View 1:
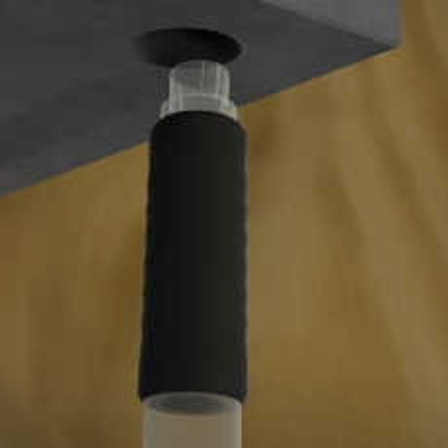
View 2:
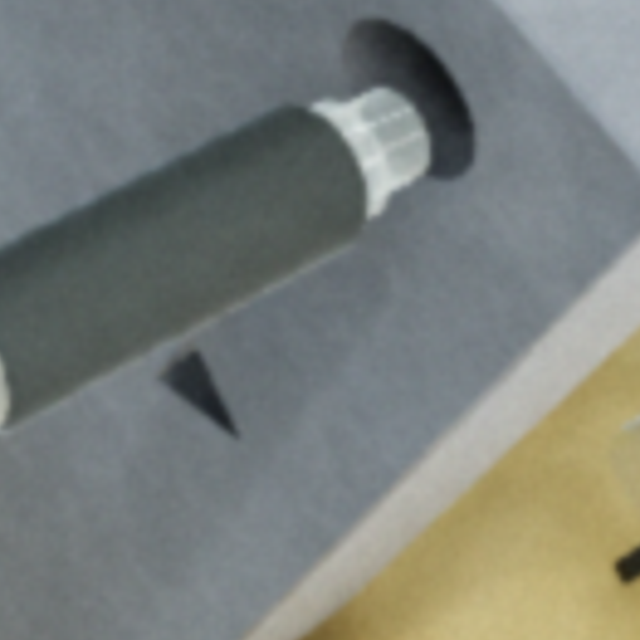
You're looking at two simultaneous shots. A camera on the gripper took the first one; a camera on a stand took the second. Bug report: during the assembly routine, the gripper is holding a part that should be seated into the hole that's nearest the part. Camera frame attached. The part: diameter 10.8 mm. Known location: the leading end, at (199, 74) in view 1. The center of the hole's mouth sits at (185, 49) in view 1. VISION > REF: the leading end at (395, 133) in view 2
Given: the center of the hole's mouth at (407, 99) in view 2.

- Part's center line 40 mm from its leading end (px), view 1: (191, 435)
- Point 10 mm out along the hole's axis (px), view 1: (183, 133)
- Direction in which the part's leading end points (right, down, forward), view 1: [0.04, -0.88, 0.47]
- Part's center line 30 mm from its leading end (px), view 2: (48, 314)
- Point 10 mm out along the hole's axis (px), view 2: (300, 173)
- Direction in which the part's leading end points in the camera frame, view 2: [0.81, -0.41, 0.42]
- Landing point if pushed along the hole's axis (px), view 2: (426, 111)
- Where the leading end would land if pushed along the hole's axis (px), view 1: (200, 50)
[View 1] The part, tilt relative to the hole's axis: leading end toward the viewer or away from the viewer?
Away
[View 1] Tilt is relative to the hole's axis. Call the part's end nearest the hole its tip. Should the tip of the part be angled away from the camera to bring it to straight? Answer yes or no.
no
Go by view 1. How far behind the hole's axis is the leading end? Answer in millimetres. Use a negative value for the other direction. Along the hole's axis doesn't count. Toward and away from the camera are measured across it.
0.3
